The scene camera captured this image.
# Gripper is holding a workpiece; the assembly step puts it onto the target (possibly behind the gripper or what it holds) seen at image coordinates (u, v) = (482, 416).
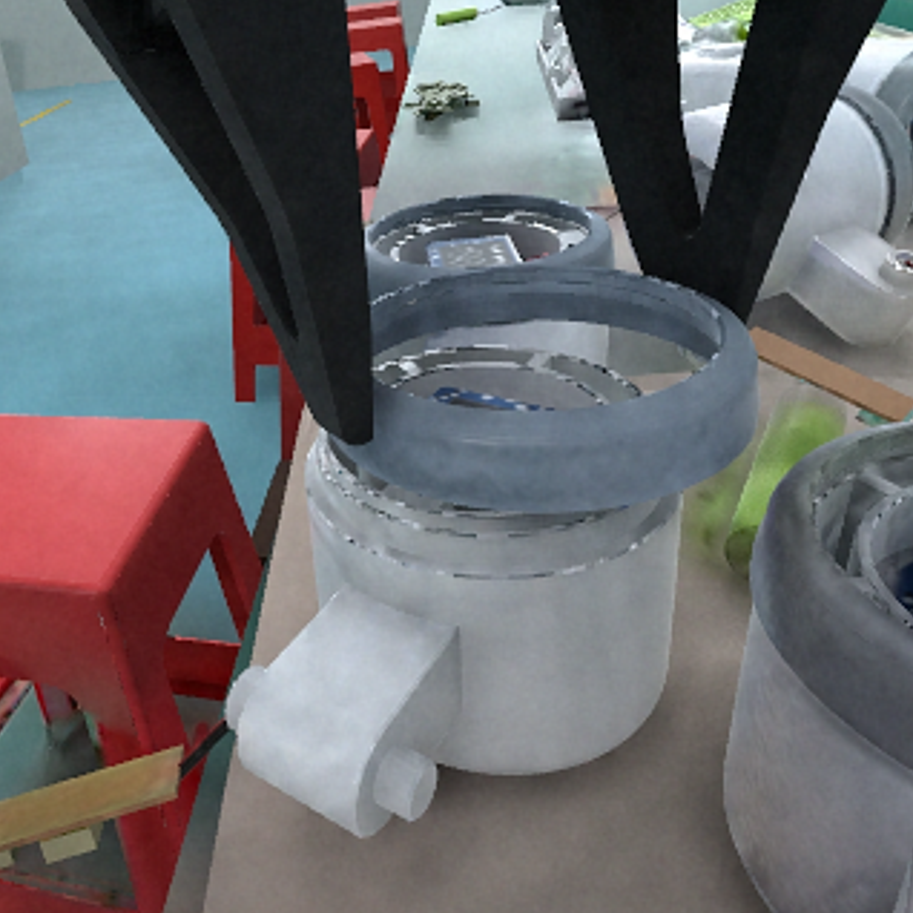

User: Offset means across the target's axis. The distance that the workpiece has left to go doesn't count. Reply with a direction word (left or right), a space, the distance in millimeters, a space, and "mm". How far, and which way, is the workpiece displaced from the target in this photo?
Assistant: right 6 mm
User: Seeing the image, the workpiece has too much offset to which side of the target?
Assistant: The right
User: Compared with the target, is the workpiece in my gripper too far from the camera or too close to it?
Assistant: It's too close to the camera.
